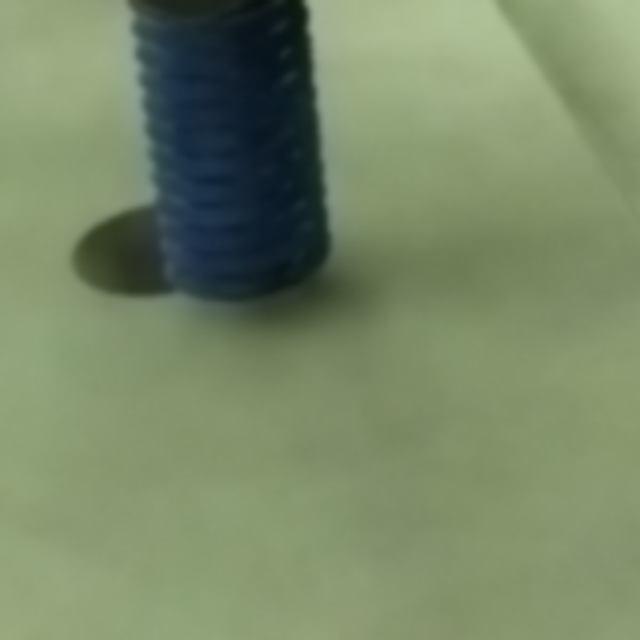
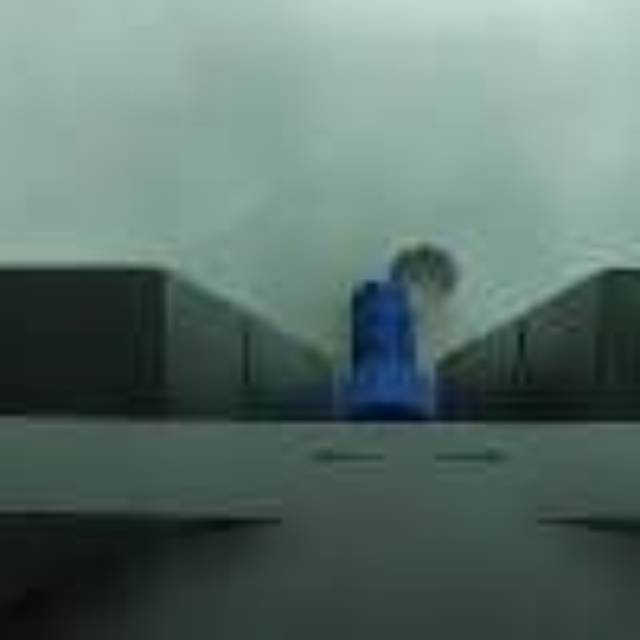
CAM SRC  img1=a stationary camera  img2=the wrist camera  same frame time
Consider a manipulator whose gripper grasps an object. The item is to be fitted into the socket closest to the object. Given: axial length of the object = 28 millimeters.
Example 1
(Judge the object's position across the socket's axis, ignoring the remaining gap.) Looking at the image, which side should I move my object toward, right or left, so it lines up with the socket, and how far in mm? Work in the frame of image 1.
Left, 3.8 mm

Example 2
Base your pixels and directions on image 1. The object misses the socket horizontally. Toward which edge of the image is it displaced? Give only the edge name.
right

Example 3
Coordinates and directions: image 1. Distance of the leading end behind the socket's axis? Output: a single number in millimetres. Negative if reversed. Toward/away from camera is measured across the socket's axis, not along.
-5.2

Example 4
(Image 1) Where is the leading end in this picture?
(247, 259)

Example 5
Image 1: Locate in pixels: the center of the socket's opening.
(164, 245)

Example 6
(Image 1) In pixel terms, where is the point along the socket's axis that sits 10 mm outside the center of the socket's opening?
(136, 60)

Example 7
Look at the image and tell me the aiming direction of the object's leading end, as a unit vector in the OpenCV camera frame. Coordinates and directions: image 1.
[0.16, 0.80, 0.58]

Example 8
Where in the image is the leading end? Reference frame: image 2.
(380, 305)

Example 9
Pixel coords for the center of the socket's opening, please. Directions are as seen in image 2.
(423, 277)

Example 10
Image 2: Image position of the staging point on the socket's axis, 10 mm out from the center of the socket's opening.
(427, 320)

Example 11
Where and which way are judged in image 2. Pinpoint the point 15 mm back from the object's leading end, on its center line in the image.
(383, 375)

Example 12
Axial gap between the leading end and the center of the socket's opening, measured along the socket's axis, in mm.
1.5 mm

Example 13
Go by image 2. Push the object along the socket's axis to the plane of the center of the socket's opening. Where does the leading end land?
(380, 298)

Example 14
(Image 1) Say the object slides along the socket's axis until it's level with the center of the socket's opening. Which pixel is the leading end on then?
(251, 287)
